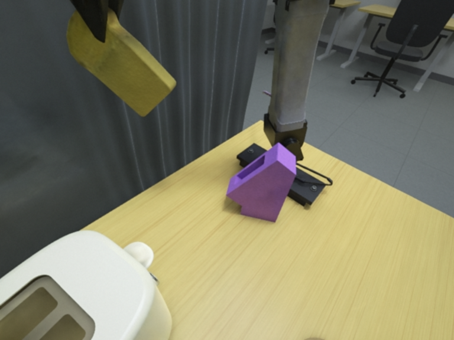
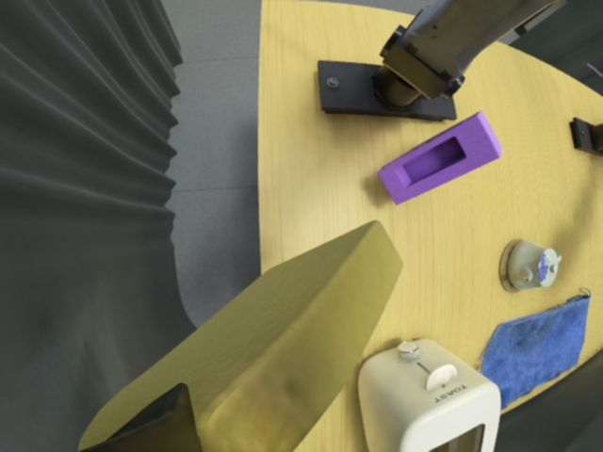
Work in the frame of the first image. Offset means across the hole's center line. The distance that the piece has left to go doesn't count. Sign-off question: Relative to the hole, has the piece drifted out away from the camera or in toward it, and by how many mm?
In toward the camera, 5 mm
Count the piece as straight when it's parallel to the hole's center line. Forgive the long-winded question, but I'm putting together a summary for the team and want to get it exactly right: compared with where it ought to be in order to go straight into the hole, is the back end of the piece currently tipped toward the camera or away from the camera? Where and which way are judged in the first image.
Toward
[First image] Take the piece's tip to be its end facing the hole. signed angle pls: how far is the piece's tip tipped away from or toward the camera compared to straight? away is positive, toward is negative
+8°
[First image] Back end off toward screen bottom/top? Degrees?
Toward screen top, 8°
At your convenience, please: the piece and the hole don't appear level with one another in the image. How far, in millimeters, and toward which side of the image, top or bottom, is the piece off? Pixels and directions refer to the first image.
Toward the top, 5 mm
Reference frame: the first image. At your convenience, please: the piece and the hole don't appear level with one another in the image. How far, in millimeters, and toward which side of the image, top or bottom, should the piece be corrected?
Toward the bottom, 5 mm
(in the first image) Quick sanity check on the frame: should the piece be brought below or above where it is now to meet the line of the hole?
Below
